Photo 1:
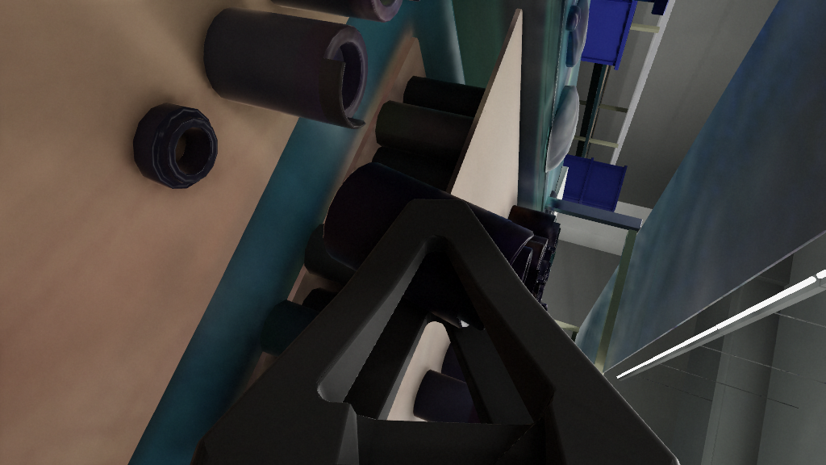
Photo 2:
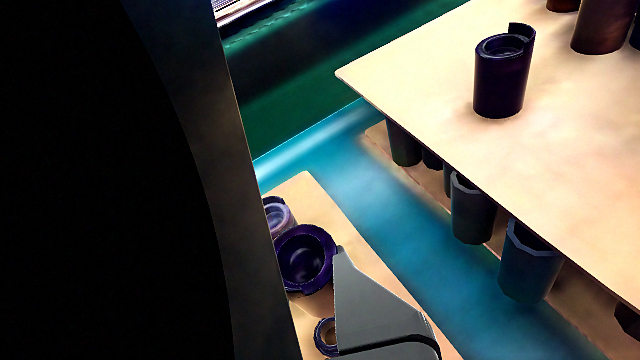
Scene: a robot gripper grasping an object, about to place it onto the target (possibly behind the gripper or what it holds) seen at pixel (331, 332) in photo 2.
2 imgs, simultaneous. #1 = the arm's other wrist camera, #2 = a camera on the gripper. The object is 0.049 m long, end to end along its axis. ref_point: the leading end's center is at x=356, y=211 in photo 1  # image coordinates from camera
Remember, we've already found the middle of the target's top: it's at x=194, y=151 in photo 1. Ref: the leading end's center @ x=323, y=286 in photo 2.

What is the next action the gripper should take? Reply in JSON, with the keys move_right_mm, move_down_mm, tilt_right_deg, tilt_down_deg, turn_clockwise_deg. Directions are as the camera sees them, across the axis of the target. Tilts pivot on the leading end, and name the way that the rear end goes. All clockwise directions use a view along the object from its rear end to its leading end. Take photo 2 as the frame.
{"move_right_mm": -10.2, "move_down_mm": 4.8, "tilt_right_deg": -3, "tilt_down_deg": -10, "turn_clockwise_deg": 0}

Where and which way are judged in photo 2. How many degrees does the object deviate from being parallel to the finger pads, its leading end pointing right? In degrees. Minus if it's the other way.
0
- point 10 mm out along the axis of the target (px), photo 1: x=221, y=158
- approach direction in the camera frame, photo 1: [-0.92, -0.26, 0.30]
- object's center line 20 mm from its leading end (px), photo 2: x=314, y=274
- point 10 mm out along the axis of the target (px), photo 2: x=326, y=326
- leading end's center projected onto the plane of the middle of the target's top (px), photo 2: x=346, y=322
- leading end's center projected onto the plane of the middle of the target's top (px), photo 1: x=214, y=170

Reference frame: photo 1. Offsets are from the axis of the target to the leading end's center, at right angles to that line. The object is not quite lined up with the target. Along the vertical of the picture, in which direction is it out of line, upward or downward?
Downward

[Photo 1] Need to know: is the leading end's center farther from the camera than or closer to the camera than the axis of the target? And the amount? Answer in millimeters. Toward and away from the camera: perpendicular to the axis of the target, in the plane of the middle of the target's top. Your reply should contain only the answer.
10 mm farther

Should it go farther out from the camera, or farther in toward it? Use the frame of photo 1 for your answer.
Farther in toward the camera, 10 mm.
